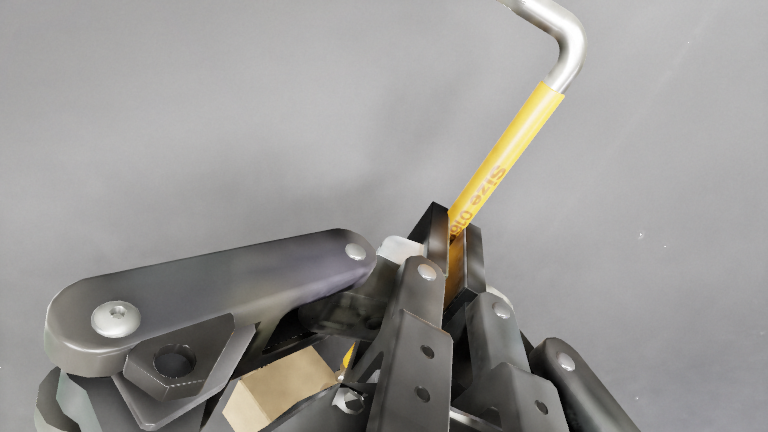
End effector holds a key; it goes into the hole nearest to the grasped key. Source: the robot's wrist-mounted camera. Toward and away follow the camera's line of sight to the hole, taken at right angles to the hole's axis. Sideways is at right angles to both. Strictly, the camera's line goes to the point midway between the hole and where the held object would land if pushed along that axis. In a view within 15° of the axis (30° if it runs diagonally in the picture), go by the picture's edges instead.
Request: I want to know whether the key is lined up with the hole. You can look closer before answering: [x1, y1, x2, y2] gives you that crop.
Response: [290, 320, 390, 420]
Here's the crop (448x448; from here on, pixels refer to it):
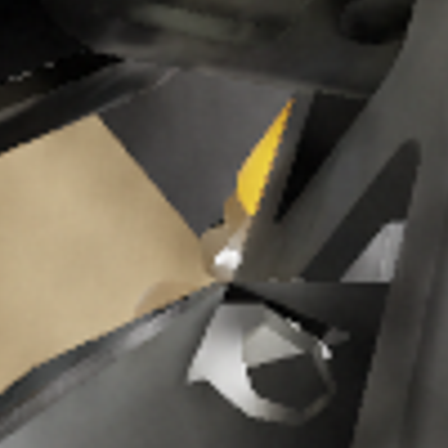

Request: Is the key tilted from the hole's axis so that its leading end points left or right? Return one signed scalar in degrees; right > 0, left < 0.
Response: -1
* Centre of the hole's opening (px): (181, 325)
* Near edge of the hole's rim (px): (156, 359)
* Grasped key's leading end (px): (223, 263)
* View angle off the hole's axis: 39°
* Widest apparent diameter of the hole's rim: 100 px
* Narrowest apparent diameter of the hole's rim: 82 px

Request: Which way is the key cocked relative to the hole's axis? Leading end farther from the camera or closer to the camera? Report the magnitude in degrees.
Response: 0°
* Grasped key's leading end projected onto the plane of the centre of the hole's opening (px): (214, 276)
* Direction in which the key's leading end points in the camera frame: [-0.46, 0.74, 0.50]

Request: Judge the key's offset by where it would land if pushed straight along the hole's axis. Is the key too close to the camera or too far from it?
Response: Too far

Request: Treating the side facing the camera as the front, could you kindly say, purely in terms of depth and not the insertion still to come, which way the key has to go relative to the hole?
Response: Toward the front
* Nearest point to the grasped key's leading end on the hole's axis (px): (190, 312)
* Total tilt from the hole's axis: 1°
